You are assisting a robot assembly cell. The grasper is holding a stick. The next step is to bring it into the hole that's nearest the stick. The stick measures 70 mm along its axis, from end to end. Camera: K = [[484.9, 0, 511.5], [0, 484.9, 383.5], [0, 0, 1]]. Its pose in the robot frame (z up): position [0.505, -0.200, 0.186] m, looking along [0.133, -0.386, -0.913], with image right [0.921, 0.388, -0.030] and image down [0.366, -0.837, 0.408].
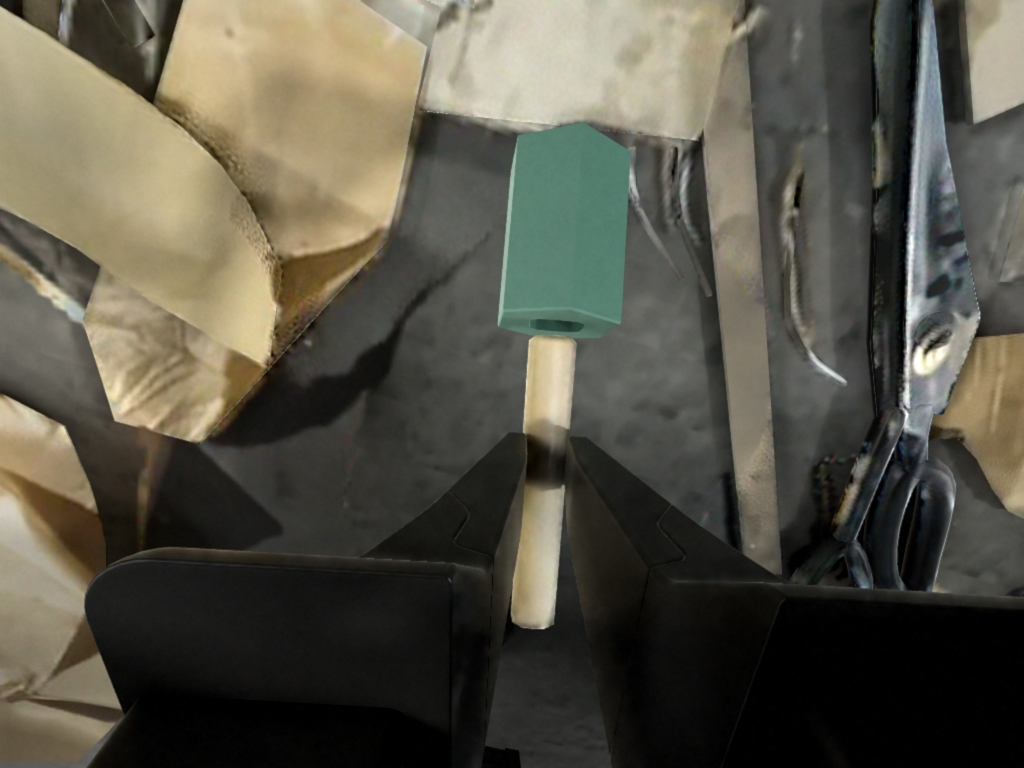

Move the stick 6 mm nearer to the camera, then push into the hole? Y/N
No. That move goes the wrong way. Swing the stick's back end 16° nearer to the camera, pivoting on its leading end. Move the stick 6 mm further from the camera. Then push it straight in.

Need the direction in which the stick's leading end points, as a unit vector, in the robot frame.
[-0.33, 0.91, -0.26]

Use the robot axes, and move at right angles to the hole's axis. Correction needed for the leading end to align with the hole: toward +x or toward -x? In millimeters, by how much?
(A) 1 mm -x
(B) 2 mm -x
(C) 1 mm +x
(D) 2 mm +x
D

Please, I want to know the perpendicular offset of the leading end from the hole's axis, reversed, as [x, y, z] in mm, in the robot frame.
[1.9, -2.8, -5.4]

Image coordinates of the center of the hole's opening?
(555, 325)

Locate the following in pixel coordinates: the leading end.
(553, 335)

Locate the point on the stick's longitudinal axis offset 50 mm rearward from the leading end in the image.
(537, 543)

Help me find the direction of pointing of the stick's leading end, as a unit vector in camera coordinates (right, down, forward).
[0.06, -0.99, -0.16]

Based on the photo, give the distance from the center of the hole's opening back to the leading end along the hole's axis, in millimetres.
4 mm

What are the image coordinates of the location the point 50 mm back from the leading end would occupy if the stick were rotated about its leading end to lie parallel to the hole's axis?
(536, 564)

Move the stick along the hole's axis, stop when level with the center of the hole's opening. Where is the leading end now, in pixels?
(554, 319)
